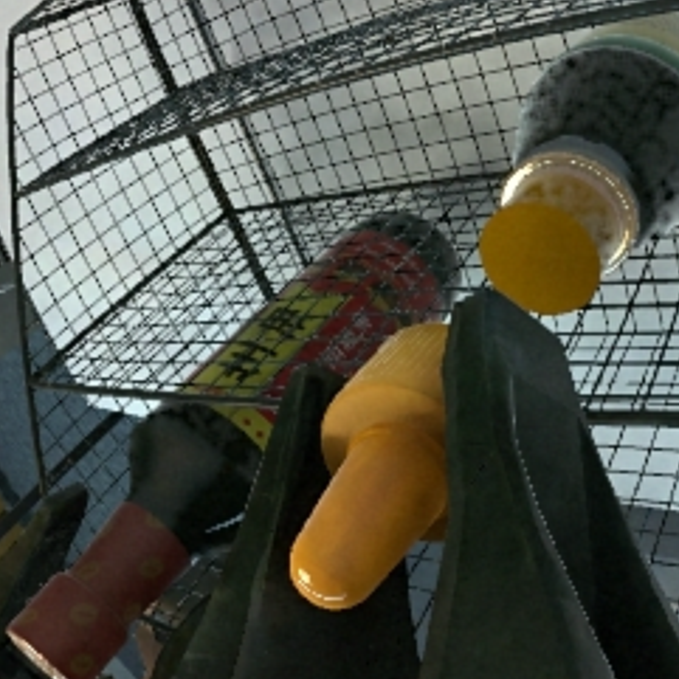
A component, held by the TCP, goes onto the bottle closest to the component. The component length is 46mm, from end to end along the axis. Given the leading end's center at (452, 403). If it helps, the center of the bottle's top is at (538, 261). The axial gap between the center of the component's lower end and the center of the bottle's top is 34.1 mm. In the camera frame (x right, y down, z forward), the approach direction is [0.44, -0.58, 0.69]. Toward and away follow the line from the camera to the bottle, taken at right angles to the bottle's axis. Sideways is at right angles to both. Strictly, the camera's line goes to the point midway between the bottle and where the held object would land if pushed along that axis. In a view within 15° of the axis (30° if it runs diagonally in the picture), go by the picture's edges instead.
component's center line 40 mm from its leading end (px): (338, 559)
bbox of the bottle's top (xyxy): [478, 201, 601, 315]
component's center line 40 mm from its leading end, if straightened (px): (329, 584)
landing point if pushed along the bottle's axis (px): (522, 298)
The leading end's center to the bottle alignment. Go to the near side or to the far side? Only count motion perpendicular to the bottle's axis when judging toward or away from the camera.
near side
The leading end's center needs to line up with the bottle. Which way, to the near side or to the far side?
near side
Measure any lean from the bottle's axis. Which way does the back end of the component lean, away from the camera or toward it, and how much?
Toward the camera, 9.8 degrees.
